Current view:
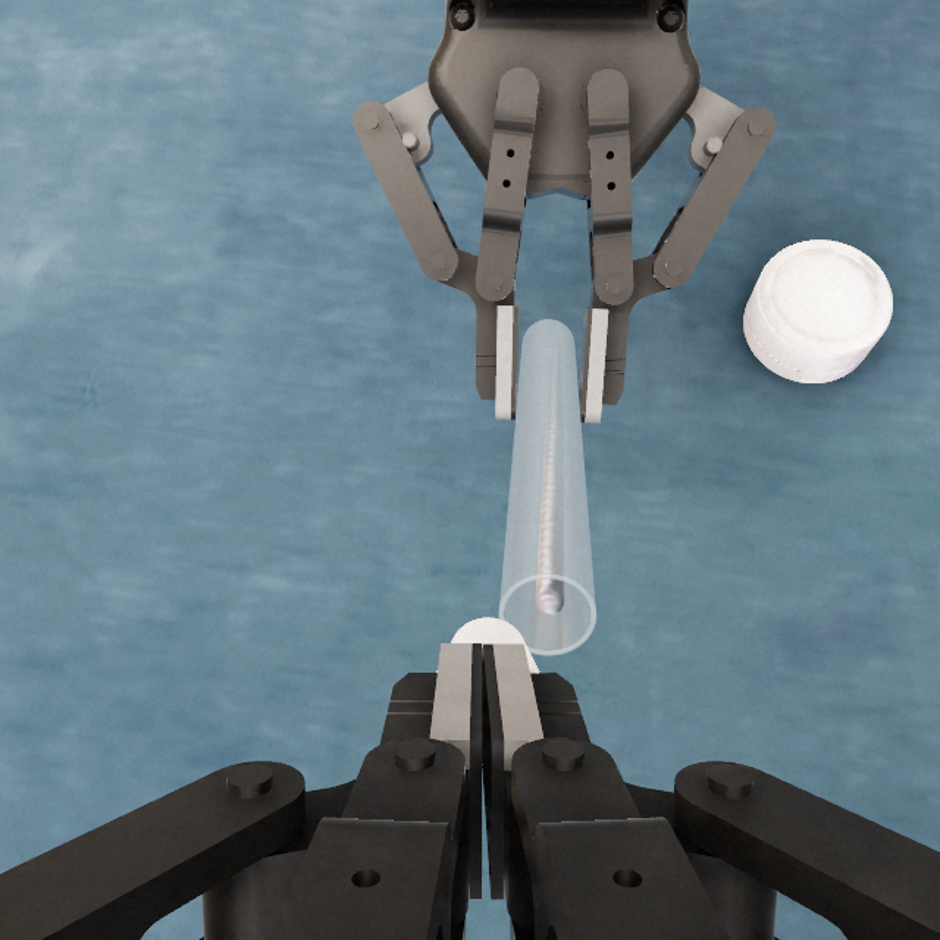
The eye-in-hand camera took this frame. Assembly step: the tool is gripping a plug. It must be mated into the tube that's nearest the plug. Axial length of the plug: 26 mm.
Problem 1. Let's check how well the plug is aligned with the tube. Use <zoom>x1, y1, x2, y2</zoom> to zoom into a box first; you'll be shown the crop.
<zoom>360, 450, 710, 800</zoom>
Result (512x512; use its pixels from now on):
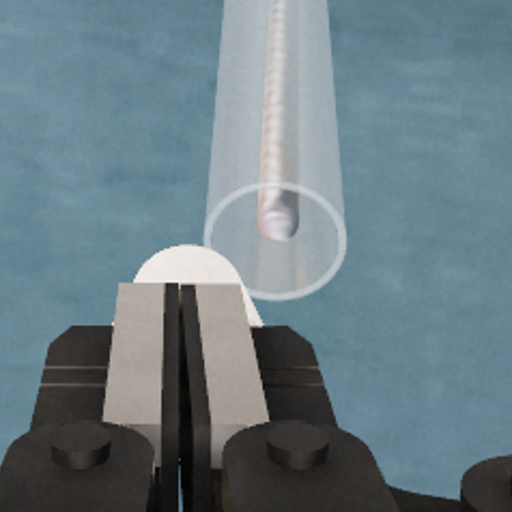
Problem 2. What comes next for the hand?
Tilt the plug's tail end 2.7 degrees to the left and 15.6 degrees further from the camera, pivoting on its leading end. Move the plug 11.9 mm to the right and 4.3 mm further from the camera. Then push it straight in.
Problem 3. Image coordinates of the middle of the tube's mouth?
(274, 243)
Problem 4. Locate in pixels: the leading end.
(187, 298)
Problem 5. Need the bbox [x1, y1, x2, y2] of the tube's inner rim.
[212, 190, 337, 295]
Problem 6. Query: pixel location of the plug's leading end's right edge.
(245, 300)
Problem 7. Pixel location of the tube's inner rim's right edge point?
(338, 246)
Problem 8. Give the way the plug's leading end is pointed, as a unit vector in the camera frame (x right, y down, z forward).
[0.02, -0.16, 0.99]
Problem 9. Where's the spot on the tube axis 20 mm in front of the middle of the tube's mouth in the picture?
(275, 327)
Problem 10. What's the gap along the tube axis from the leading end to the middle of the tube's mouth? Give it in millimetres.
20.4 mm
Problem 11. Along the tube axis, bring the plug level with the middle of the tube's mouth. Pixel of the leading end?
(195, 215)
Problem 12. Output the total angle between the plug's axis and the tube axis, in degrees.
15.8 degrees
